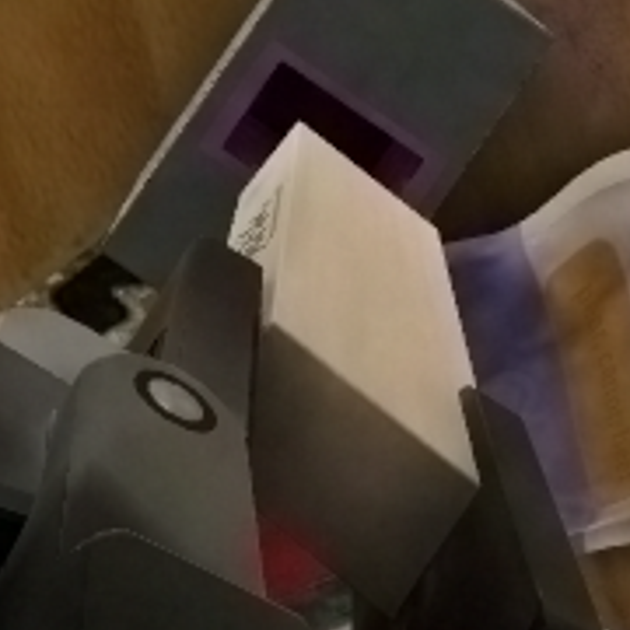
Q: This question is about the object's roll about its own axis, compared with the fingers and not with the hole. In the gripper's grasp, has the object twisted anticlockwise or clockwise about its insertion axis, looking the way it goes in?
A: Clockwise

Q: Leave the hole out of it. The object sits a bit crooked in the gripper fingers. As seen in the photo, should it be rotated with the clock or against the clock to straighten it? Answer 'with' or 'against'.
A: against

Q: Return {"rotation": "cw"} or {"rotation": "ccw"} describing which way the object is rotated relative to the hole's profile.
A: {"rotation": "cw"}

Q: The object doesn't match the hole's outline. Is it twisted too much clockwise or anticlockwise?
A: clockwise

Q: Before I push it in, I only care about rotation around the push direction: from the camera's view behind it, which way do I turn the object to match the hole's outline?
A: Counterclockwise

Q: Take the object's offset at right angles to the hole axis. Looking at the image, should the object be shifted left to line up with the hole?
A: Yes

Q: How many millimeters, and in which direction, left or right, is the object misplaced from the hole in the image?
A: 2.4 mm, right
